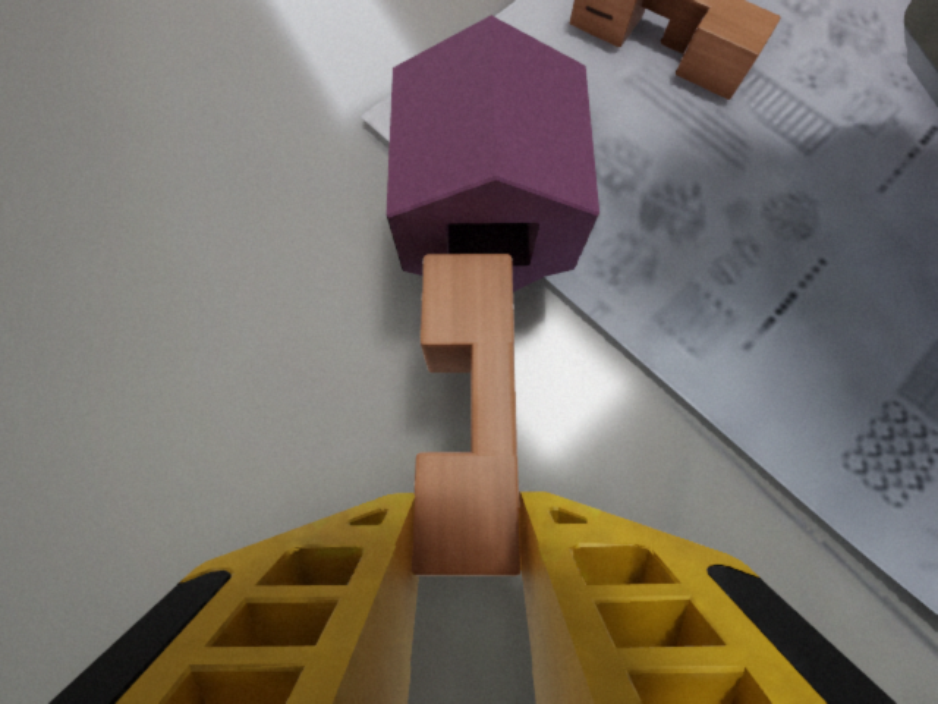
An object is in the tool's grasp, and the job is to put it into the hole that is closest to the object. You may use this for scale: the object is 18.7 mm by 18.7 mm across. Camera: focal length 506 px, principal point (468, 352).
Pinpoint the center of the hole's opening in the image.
(490, 246)
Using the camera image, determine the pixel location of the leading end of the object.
(468, 274)
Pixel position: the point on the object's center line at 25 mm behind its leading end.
(467, 380)
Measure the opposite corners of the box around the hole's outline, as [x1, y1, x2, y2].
[444, 222, 540, 266]
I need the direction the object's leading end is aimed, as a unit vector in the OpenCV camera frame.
[0.00, -0.94, 0.35]
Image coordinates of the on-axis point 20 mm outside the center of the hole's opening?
(492, 329)
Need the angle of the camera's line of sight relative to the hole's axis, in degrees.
62
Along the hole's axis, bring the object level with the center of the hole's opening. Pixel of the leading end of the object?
(467, 247)
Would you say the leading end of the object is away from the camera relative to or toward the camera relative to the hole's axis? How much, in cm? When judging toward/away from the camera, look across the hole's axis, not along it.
0.0 cm
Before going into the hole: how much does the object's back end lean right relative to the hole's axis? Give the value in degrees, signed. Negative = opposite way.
-1
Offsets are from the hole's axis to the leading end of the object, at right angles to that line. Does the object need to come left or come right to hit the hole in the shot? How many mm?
Right, 5 mm
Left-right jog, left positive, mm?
-5 mm
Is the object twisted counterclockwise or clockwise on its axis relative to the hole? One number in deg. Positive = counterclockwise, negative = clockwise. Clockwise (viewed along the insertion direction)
1
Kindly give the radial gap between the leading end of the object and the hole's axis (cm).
0.5
